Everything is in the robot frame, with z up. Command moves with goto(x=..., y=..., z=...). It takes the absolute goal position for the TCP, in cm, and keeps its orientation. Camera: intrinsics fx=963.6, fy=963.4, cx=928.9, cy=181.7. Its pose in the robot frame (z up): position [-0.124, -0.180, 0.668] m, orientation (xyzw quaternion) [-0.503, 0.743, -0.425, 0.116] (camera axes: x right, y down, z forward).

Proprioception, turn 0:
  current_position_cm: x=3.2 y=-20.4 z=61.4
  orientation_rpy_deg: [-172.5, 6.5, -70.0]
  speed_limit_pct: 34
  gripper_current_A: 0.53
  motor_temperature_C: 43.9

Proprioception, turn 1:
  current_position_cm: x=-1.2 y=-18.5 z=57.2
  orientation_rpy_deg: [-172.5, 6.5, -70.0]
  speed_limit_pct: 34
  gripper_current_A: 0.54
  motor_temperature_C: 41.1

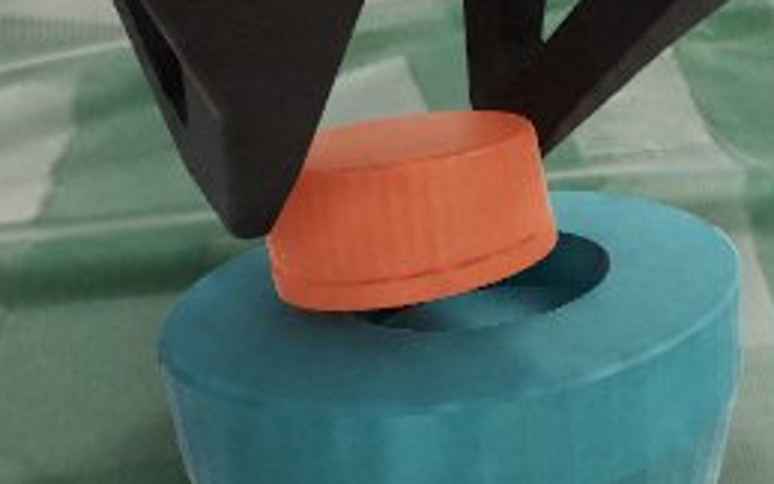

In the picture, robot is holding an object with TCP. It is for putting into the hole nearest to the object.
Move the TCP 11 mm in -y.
goto(x=-1.2, y=-19.6, z=57.2)
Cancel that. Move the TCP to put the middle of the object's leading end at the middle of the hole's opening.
goto(x=-1.3, y=-19.1, z=56.9)
